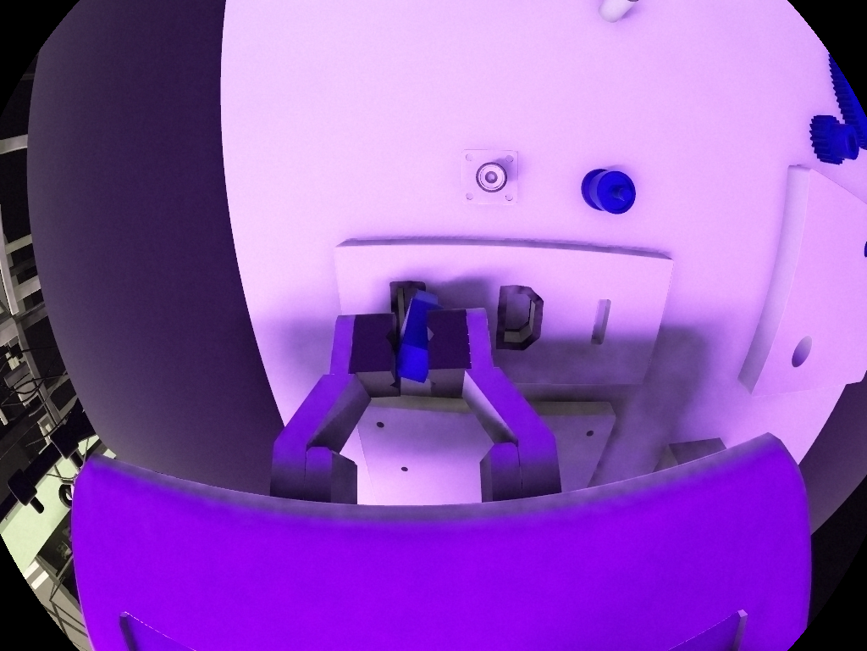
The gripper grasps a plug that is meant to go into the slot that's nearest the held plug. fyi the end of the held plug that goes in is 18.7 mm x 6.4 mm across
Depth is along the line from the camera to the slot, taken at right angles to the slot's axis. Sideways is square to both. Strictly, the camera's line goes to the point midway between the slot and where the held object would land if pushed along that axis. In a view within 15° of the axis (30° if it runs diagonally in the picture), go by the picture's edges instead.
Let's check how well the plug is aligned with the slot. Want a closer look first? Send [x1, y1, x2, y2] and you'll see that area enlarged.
[350, 260, 500, 410]
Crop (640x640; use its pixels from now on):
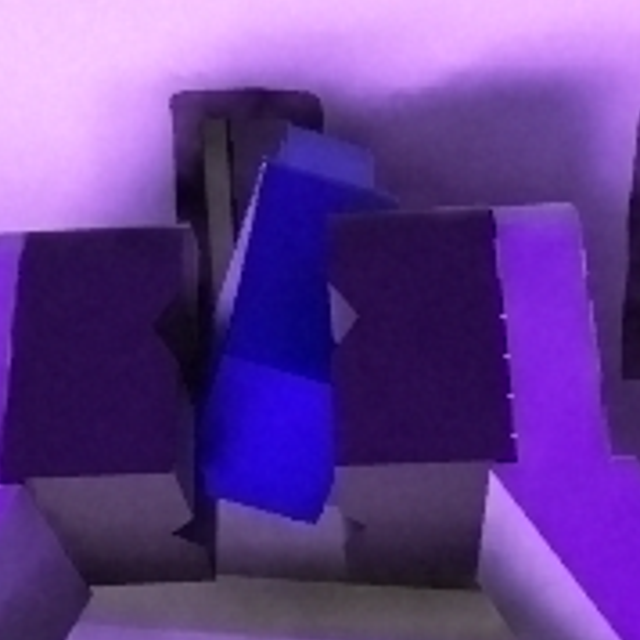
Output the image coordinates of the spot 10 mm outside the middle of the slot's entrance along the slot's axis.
(225,290)
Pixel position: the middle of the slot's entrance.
(252,234)
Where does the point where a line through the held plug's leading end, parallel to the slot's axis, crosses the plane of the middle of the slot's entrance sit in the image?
(300,223)
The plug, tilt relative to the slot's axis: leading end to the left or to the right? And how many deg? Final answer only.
left, 7°
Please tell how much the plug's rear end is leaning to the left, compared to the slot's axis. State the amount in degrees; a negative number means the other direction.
-7
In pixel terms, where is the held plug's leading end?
(291,246)
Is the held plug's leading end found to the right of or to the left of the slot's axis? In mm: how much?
right, 3.2 mm
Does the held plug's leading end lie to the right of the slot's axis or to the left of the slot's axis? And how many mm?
right, 3.2 mm
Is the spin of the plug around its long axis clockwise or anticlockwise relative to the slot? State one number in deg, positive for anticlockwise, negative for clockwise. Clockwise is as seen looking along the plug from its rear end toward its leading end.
-20
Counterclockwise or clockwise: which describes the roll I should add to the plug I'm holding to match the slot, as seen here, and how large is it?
Counterclockwise, 20°.
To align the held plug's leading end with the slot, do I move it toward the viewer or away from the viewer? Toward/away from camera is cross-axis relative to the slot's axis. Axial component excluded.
away
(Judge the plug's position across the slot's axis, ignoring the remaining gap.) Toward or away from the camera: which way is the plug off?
Toward the camera
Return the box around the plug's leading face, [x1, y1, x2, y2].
[217, 123, 371, 359]
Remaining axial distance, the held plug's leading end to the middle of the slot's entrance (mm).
4.2 mm
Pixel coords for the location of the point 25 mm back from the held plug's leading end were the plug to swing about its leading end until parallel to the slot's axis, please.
(220,420)
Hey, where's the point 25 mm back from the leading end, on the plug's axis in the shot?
(273,425)
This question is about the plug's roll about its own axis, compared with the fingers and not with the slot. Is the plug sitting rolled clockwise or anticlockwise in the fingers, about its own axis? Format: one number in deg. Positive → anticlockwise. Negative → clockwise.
-21
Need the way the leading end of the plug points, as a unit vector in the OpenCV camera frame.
[0.00, -0.45, 0.89]
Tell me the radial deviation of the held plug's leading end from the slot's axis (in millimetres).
4.1 mm
